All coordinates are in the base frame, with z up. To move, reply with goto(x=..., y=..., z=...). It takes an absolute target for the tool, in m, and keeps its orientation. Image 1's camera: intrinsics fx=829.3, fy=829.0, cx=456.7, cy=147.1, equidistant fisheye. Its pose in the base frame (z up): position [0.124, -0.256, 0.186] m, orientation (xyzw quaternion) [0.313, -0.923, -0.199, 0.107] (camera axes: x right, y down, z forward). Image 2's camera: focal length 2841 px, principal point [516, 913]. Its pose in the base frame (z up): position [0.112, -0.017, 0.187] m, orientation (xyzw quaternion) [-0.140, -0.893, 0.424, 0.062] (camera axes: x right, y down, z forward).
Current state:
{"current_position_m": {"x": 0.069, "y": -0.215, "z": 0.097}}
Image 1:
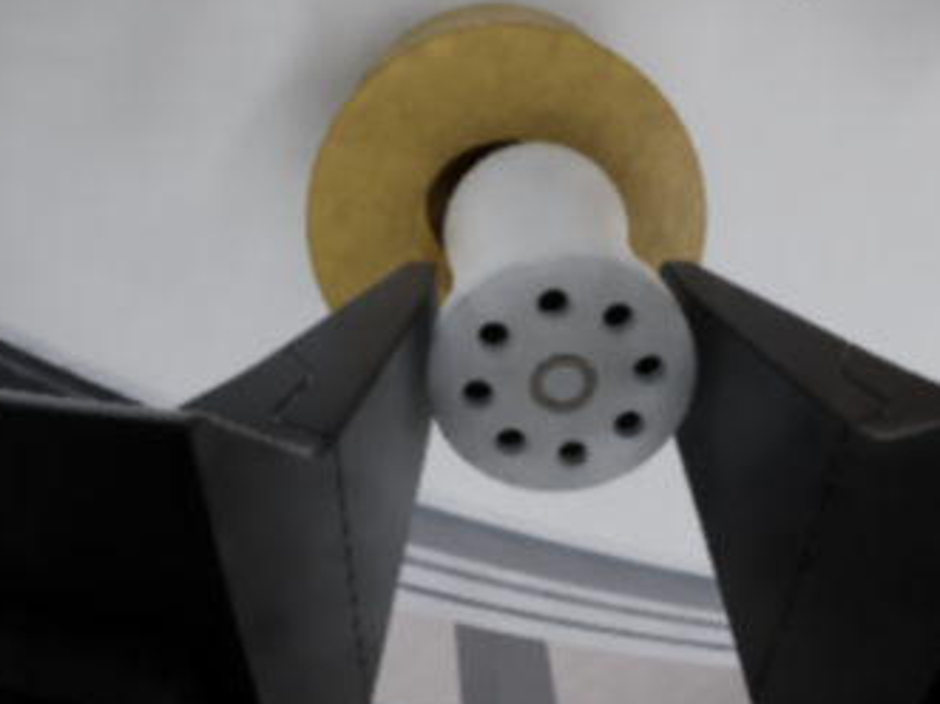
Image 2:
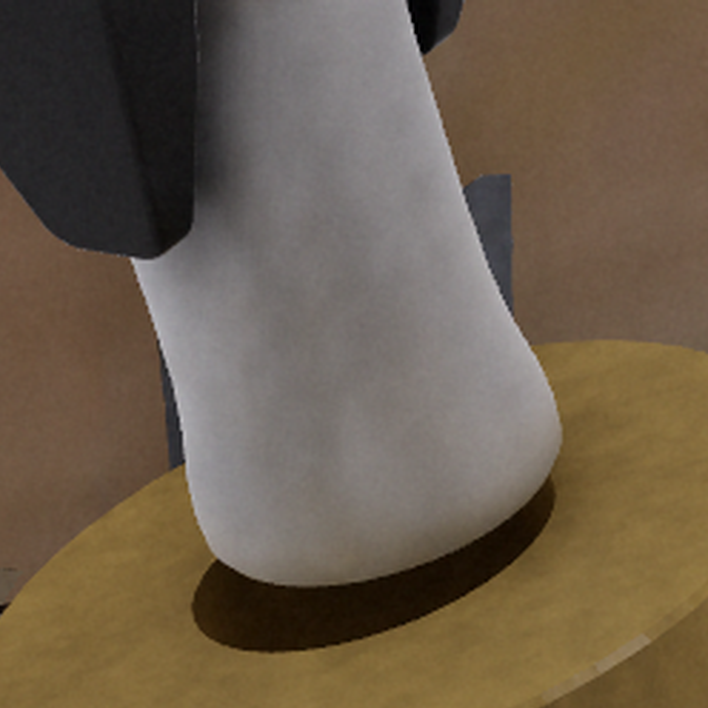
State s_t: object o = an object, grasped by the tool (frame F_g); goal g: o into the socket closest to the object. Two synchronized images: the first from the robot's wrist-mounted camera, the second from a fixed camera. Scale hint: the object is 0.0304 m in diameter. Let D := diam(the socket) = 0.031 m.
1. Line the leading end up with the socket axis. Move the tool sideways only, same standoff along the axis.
goto(x=0.072, y=-0.212, z=0.097)
